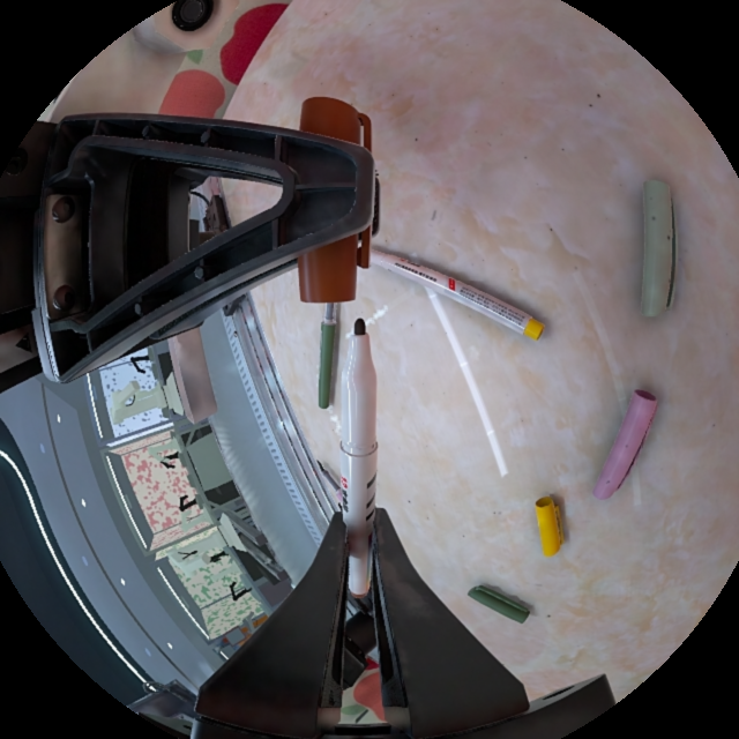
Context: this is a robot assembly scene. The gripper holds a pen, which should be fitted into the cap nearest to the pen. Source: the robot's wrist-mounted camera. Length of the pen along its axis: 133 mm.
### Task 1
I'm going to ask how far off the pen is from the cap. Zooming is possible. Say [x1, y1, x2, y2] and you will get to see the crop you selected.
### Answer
[250, 270, 460, 480]
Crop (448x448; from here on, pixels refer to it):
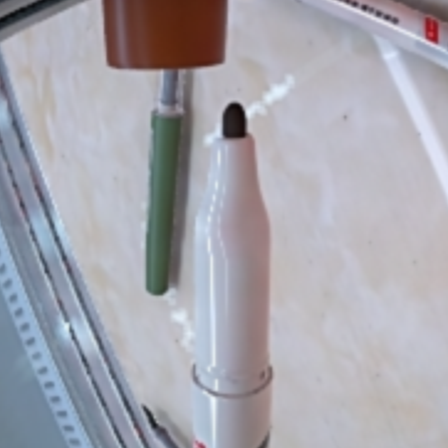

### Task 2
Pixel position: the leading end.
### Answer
(234, 101)

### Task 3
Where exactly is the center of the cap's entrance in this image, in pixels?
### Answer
(166, 63)

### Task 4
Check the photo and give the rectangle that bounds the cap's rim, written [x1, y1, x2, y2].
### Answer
[114, 58, 217, 69]

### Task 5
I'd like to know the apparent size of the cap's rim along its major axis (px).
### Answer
103

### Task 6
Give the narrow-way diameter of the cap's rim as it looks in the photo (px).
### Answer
10

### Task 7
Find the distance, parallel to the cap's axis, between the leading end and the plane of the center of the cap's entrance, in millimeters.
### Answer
4 mm

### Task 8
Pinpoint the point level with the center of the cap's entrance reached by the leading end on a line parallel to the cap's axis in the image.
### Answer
(234, 59)

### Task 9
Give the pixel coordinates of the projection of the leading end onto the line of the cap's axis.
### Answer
(167, 108)

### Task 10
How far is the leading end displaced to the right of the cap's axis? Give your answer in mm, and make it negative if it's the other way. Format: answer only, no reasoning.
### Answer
6

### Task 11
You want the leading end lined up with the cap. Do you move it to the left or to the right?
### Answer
left

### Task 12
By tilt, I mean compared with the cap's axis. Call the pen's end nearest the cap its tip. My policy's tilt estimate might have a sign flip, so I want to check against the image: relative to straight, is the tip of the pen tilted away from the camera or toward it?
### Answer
The tip is tilted toward the camera.

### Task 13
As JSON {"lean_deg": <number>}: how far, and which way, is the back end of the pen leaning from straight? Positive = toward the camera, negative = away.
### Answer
{"lean_deg": -5}
